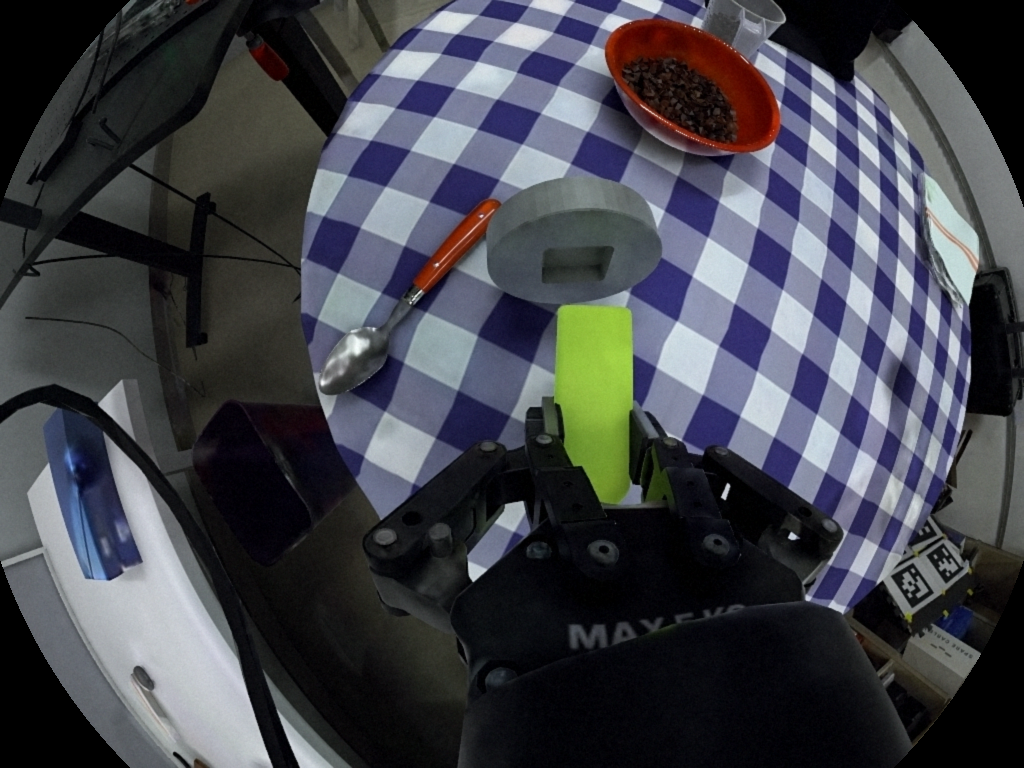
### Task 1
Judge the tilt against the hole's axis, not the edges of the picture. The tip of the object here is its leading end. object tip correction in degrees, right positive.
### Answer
-8
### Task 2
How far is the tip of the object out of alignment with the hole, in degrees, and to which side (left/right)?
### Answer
8 degrees, right
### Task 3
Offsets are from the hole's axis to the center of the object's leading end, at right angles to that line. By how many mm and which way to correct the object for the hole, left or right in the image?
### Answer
4 mm left
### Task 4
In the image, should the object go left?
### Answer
Yes
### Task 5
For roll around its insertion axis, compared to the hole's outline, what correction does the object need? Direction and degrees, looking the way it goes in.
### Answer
Clockwise 5°
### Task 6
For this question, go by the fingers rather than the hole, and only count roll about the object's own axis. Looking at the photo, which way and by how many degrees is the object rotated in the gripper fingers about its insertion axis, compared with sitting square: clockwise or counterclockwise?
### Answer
counterclockwise, 7°
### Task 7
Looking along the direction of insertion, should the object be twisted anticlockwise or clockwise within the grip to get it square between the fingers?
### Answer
clockwise
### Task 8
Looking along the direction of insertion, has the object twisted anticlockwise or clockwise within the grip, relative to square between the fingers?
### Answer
anticlockwise
